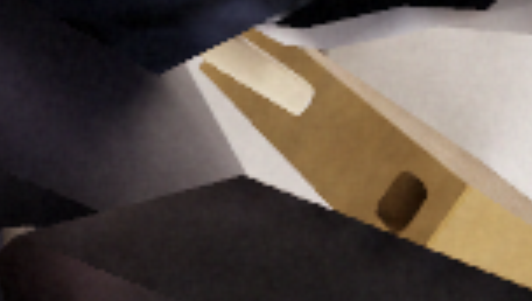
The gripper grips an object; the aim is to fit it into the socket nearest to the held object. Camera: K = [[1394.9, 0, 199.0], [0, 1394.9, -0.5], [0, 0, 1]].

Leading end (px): (297, 95)
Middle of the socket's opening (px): (401, 201)
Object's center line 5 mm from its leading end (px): (265, 74)
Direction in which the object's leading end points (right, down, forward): [0.71, 0.47, 0.51]
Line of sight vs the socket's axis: 56°
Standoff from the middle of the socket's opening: 17 mm
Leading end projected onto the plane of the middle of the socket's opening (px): (409, 168)
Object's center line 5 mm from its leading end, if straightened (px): (262, 72)
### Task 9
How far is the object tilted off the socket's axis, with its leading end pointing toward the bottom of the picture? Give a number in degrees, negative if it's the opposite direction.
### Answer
0
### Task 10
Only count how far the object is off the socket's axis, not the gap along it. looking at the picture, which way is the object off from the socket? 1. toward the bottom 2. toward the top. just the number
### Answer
2
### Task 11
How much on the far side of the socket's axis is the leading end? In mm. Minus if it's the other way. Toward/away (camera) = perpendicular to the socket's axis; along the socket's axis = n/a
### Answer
2
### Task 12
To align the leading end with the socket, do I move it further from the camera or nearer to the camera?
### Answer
Nearer
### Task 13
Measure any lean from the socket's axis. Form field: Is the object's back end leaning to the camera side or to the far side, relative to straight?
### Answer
The back end leans 8° to the camera side.
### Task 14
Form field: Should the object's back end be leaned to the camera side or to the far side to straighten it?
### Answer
The back end should be leaned 8° to the far side.
